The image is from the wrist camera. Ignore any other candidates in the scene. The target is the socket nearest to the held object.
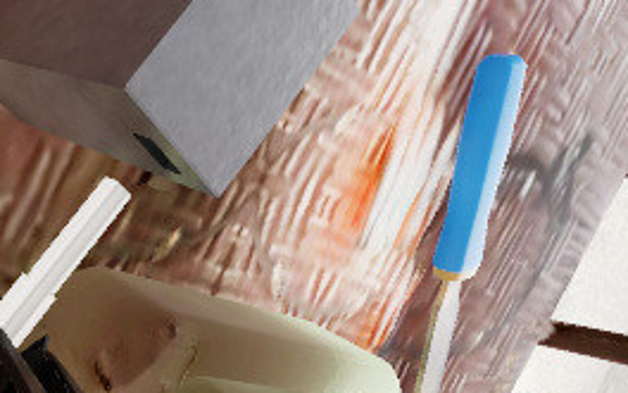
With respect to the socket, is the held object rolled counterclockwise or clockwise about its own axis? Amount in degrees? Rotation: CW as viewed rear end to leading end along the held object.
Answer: Hard to tell from this view: probably between 17.0° clockwise and 11.0° counterclockwise. A closer look or another angle would help.

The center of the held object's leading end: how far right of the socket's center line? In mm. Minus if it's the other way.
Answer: -2.0

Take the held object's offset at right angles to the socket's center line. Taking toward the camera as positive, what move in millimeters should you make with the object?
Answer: 5.7 mm

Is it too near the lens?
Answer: No

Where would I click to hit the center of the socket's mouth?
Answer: (157, 154)

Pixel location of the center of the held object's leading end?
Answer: (119, 185)

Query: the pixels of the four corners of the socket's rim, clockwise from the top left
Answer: (131, 132), (151, 139), (183, 176), (163, 168)

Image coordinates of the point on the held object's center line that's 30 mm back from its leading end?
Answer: (19, 311)

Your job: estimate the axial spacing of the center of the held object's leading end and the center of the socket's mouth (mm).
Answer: 7.8 mm

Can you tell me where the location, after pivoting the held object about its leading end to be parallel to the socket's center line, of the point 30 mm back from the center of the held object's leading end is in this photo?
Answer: (20, 312)

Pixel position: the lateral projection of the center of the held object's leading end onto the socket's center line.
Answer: (131, 187)

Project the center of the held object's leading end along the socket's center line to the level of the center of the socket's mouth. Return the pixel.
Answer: (144, 153)
